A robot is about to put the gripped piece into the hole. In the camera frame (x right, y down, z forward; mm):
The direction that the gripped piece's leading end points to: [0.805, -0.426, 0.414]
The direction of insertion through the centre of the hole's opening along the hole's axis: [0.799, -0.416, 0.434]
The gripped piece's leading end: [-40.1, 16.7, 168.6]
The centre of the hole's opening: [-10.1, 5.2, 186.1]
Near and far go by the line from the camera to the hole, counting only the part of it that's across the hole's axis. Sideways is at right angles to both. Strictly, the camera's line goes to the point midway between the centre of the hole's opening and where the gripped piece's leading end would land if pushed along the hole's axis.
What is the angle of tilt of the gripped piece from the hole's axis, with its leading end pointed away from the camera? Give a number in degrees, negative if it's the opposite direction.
-1
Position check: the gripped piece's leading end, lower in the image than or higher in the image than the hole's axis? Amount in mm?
Higher, 3.6 mm
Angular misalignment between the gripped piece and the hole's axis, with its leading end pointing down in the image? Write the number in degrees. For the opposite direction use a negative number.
0
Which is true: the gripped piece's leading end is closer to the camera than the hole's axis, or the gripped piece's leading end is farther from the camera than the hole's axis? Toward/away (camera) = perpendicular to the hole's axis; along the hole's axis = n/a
Closer
